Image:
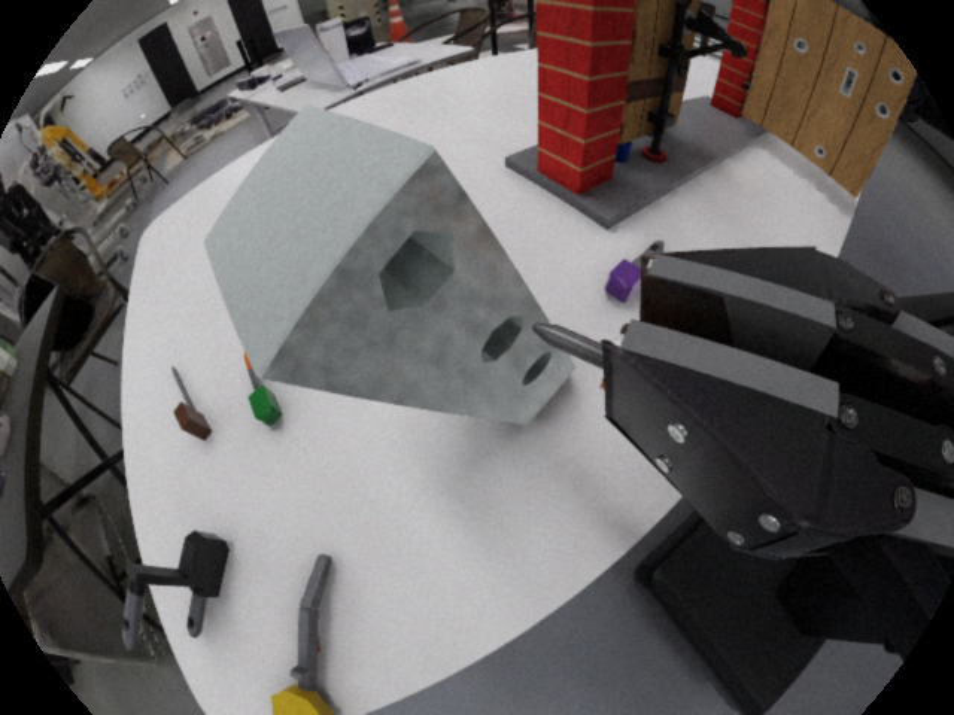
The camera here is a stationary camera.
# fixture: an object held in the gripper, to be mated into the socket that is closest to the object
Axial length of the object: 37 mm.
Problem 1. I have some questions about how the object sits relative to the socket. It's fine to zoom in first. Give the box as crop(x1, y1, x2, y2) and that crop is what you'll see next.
crop(450, 220, 640, 410)
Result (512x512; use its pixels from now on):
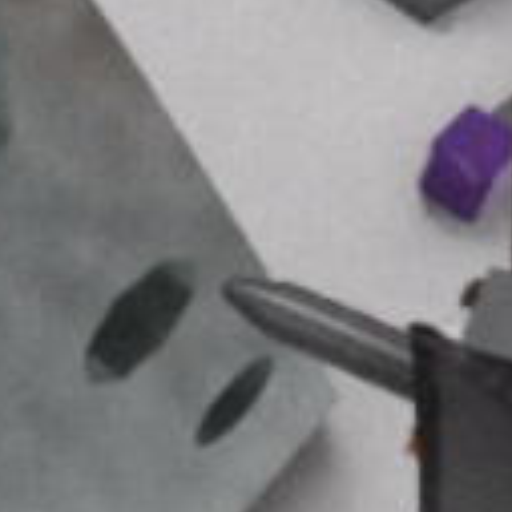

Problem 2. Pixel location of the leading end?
(225, 286)

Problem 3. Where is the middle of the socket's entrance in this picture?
(141, 323)

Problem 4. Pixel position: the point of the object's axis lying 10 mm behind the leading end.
(334, 334)

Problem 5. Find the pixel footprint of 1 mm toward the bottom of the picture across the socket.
11.6

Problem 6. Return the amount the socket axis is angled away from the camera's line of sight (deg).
67

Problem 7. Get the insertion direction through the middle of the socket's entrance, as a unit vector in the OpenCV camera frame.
[-0.68, -0.61, 0.41]

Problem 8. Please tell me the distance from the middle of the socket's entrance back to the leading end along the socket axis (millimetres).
4.2

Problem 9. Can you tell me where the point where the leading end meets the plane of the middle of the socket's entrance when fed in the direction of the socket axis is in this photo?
(189, 258)

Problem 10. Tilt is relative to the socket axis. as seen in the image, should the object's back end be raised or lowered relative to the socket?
it should be lowered.

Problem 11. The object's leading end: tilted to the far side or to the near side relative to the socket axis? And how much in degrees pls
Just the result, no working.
8° to the near side

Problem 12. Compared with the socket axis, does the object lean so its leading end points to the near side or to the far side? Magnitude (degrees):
8° to the near side
